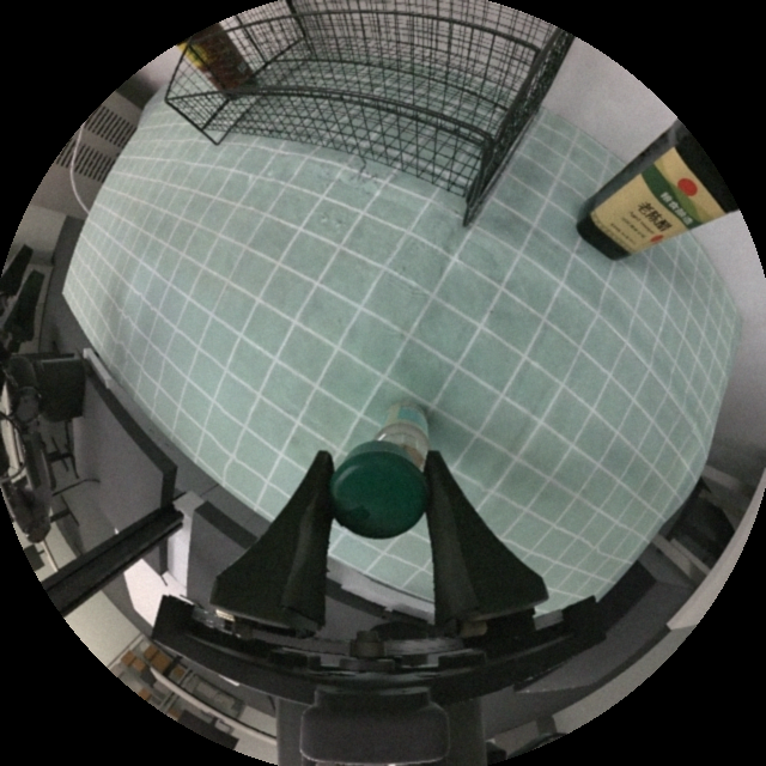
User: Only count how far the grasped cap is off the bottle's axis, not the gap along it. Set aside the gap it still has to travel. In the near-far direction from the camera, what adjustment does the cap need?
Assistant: Move it farther from the camera.
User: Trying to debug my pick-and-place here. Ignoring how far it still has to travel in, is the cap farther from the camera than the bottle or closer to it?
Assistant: Closer
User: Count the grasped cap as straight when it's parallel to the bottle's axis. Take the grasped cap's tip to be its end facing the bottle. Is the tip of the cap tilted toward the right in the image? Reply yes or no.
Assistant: no
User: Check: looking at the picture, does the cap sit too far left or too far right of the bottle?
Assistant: Too far left
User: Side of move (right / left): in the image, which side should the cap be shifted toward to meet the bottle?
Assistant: Right
